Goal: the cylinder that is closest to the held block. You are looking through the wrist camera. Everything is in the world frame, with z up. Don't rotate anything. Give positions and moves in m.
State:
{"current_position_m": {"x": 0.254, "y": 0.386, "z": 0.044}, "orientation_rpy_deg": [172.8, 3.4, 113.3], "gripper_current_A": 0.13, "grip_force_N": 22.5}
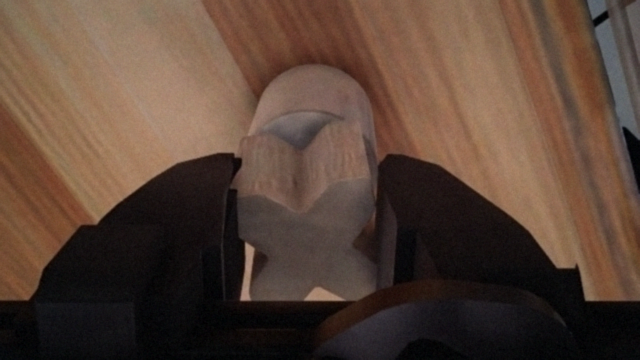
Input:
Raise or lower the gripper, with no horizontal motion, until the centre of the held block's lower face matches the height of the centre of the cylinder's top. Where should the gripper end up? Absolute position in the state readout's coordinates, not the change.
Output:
{"x": 0.254, "y": 0.386, "z": 0.041}
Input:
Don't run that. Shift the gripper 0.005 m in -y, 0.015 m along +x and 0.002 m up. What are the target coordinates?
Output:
{"x": 0.269, "y": 0.381, "z": 0.046}
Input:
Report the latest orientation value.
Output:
[172.8, 3.4, 113.3]
